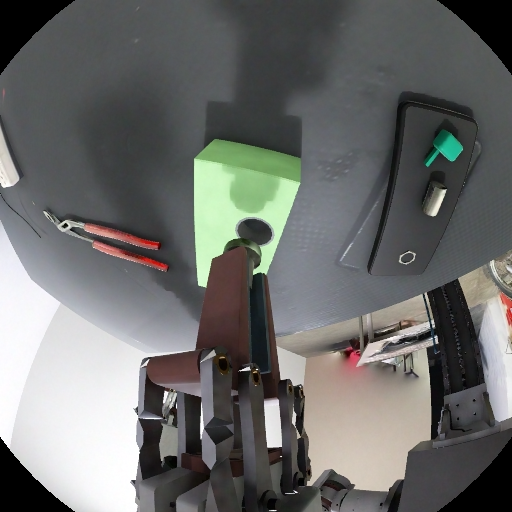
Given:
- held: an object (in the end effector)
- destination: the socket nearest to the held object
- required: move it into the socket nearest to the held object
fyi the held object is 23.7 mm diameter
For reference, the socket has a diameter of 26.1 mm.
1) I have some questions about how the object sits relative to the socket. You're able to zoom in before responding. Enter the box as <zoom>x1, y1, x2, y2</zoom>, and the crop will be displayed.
<zoom>190, 170, 290, 270</zoom>
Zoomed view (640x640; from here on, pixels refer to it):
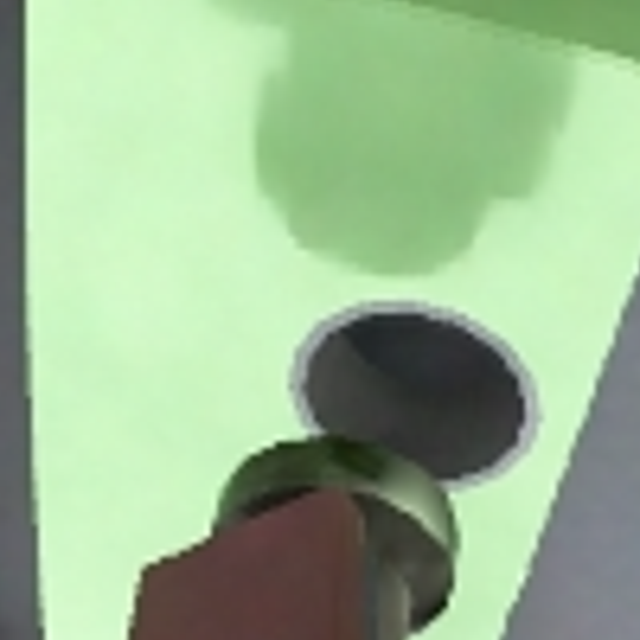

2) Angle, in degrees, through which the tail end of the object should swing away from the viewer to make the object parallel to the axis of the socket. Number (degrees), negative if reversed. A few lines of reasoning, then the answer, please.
Leading end at (337, 524)
10 mm back along its center line: (324, 602)
If it were straight, that would be at (314, 602)
The difference has a component of 2.0 px toward the viewer
At about 6.47 px/mm, that's 2.0 / 6.47 = 0.3 mm
Its tail end leans asin(0.3 / 10) = 2° that way, so its leading end points away from the viewer
=> 2

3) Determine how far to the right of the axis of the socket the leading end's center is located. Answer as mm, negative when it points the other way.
-4.2

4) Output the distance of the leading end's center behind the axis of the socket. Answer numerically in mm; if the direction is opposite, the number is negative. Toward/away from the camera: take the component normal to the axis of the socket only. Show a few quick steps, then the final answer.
Leading end at (337, 524), socket at (413, 401)
Gap along the axis ≈ 27.8 mm
Pushed straight in, it lands at (391, 344)
Its miss has a component of 48.5 px toward the viewer
Scale that way ≈ 6.44 px/mm
Offset = 48.5 / 6.44 = 7.5 mm
=> -7.5

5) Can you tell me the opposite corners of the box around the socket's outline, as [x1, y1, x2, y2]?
[302, 311, 527, 481]

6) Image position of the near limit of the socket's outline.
(438, 317)

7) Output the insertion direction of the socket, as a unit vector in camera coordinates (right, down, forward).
[0.17, -0.74, 0.65]

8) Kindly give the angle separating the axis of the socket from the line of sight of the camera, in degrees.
44°

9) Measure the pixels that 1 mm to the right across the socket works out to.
8.6
